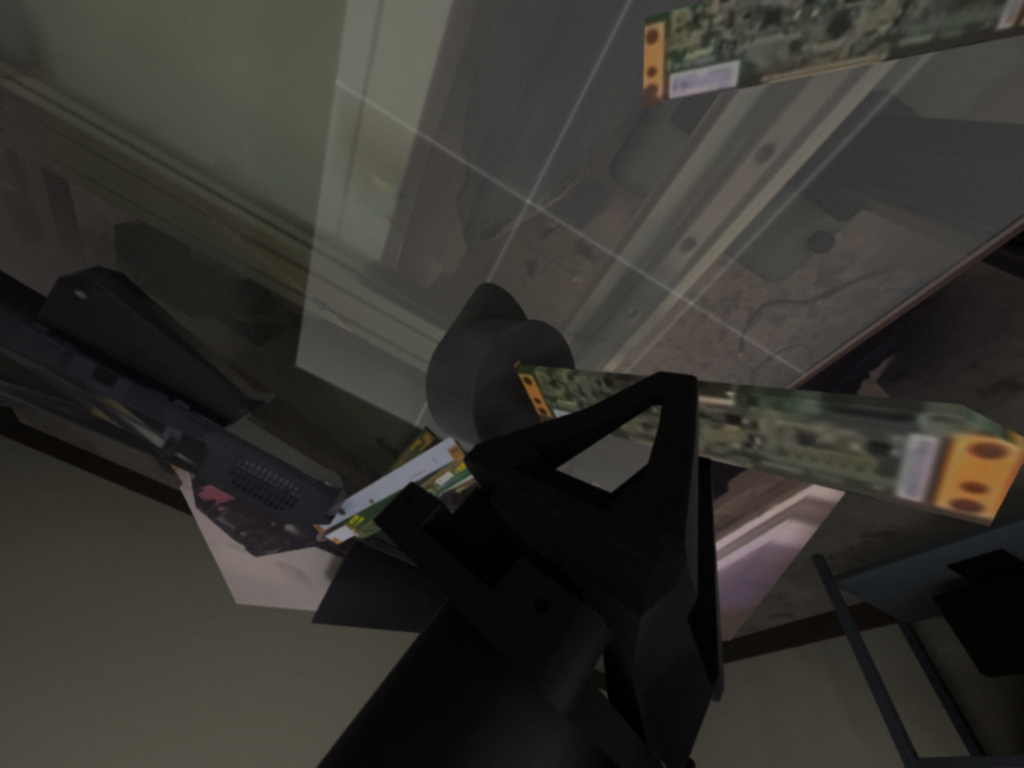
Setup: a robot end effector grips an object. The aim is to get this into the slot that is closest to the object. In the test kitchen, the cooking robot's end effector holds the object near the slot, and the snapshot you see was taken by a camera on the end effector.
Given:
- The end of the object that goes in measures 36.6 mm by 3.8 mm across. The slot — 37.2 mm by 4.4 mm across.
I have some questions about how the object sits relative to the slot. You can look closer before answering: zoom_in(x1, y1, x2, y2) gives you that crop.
zoom_in(500, 200, 910, 610)
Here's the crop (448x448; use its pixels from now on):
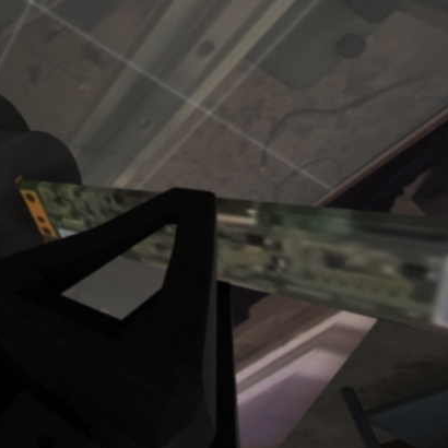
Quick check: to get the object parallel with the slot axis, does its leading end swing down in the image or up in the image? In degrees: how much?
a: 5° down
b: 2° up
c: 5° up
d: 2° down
b
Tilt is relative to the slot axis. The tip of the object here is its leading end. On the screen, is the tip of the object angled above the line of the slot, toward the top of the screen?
No
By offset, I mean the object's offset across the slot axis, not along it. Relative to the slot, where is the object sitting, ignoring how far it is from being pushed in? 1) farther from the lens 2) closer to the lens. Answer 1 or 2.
2
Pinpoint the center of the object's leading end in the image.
(33, 210)
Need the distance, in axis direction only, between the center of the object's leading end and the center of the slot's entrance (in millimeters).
1 mm
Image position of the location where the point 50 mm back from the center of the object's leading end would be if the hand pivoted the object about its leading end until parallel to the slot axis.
(119, 229)
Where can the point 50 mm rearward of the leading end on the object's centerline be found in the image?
(122, 226)
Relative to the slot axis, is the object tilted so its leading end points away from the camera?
No
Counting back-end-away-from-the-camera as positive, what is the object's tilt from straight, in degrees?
2 degrees
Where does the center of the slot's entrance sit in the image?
(33, 210)
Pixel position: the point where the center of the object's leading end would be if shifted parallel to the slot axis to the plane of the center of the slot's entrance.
(31, 210)
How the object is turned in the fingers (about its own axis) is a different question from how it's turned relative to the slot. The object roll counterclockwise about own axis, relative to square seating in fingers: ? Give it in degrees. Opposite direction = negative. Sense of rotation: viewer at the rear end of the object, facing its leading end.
0
